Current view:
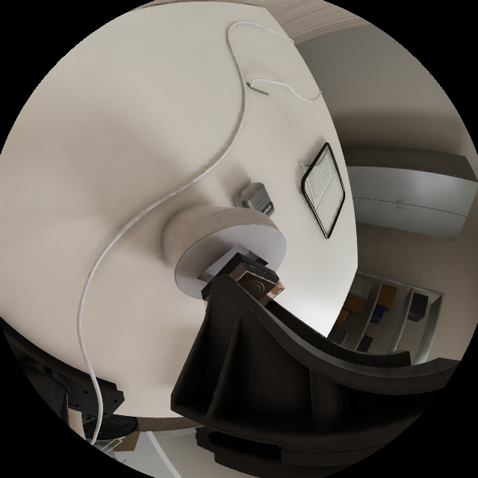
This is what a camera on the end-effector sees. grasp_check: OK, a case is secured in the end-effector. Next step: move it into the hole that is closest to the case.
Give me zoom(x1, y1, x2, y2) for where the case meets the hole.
zoom(170, 200, 320, 350)
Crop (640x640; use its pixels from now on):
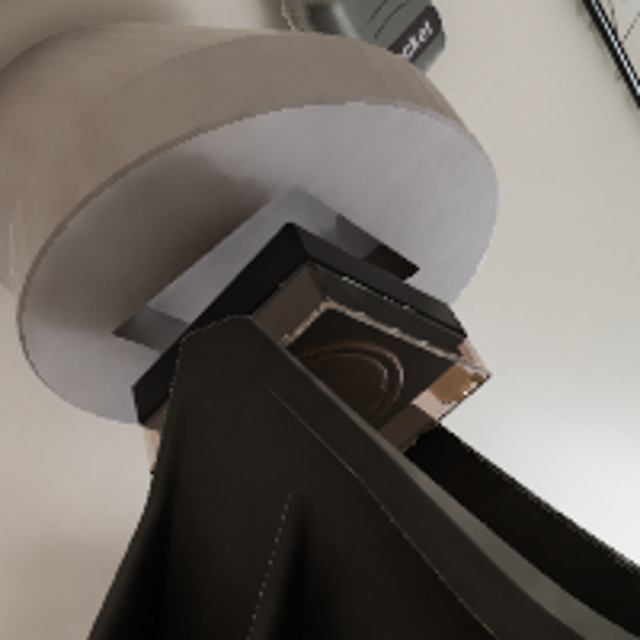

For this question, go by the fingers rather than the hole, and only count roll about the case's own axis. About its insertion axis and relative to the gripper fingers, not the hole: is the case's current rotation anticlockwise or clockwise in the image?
anticlockwise

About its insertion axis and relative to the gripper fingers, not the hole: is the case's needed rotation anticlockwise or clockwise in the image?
clockwise

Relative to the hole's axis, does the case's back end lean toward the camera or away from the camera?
Toward

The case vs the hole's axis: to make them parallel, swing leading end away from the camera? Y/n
No

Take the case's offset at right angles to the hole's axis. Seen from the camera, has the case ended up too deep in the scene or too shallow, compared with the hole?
Too shallow

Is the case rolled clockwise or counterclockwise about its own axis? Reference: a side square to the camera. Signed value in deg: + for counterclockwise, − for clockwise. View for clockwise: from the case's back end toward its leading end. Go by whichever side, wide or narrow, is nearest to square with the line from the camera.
33

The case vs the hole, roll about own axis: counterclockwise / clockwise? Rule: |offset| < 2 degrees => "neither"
Counterclockwise

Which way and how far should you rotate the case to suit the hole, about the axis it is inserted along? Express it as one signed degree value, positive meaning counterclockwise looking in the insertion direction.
-6°

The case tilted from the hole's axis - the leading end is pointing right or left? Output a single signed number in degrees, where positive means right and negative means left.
0
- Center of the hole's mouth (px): (275, 301)
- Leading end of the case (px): (295, 346)
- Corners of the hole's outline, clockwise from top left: (110, 333), (293, 182), (422, 269), (263, 385)
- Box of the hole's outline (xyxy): [110, 182, 422, 385]
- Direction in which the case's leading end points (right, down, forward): [-0.30, -0.55, 0.78]
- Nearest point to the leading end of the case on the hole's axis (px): (296, 351)
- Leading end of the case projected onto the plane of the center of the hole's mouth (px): (274, 296)
